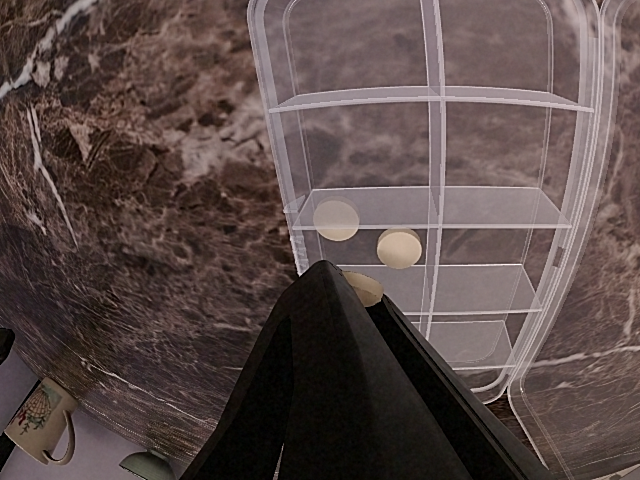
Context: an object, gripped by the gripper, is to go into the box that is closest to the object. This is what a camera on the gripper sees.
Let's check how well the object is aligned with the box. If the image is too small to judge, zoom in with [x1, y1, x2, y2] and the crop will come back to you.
[240, 150, 500, 410]
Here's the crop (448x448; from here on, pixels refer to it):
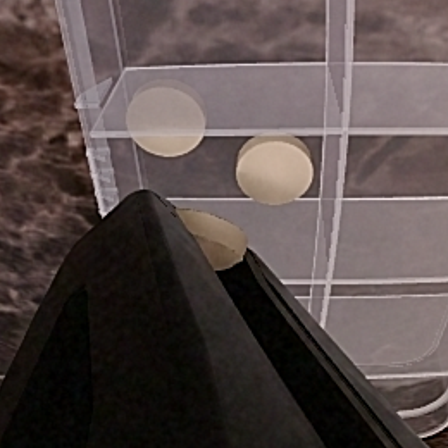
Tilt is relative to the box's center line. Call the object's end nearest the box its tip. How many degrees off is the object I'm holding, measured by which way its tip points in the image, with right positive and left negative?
6°
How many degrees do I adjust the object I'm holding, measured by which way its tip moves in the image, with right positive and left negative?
-6°
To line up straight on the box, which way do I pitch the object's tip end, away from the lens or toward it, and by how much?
Away from the lens, 27°
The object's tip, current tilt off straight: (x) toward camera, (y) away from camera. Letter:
x
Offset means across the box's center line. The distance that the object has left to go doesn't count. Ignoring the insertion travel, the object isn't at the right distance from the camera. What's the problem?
It's too close to the camera.
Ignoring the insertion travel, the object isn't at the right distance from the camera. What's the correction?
Move it farther from the camera.
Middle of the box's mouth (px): [218, 215]
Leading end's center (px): [202, 220]
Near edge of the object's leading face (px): [201, 199]
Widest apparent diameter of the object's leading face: 98 px
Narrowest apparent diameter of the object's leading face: 37 px
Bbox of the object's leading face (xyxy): [154, 196, 249, 240]
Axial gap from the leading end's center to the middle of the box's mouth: 4.4 mm
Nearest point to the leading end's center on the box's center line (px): [216, 238]
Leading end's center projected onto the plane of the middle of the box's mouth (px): [205, 197]
